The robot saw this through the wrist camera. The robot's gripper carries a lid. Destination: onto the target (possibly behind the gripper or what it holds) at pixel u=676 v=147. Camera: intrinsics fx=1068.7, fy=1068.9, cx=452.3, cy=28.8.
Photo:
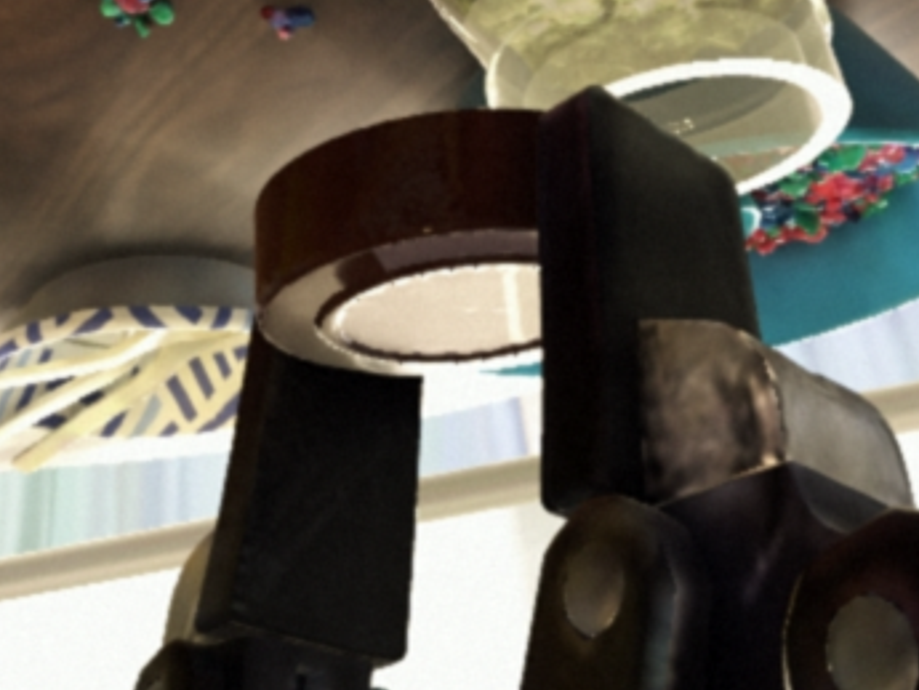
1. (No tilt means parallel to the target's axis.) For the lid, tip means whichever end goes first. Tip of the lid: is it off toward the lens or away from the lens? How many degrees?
Away from the lens, 2°

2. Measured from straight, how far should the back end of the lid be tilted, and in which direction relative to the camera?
2°, away from the camera

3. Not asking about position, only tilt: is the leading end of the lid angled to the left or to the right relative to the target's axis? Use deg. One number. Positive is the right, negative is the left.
1

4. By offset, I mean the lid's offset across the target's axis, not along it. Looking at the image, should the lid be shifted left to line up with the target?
No

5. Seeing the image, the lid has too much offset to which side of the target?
The left

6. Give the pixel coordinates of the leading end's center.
(458, 206)

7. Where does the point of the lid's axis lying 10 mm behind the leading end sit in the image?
(467, 292)

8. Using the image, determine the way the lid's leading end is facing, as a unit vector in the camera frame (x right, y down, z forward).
[-0.09, -0.82, 0.56]

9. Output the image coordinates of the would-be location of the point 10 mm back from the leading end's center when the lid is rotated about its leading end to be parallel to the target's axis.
(470, 292)

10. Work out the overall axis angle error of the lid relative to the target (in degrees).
2°
